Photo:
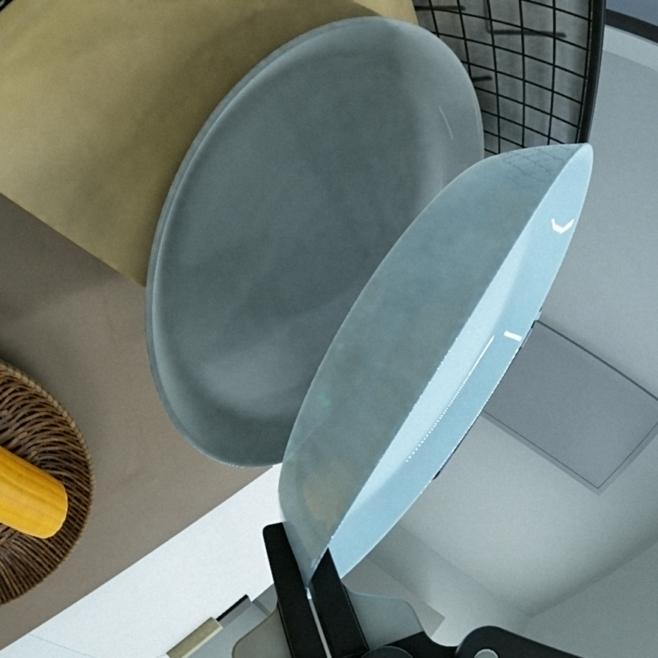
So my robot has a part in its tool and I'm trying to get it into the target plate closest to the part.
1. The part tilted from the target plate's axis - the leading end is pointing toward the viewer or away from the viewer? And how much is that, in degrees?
Toward, 1°
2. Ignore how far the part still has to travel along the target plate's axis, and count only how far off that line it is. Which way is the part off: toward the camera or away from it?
Away from the camera, 11.2 mm.
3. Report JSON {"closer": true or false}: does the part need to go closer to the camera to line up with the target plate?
{"closer": true}
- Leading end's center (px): [430, 360]
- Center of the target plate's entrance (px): [379, 272]
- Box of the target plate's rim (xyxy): [153, 22, 482, 463]
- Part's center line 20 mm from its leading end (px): [474, 388]
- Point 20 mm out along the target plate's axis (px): [422, 294]
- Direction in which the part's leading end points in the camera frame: [-0.74, -0.53, 0.40]
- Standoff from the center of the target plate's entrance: 31.7 mm
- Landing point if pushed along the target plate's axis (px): [366, 322]
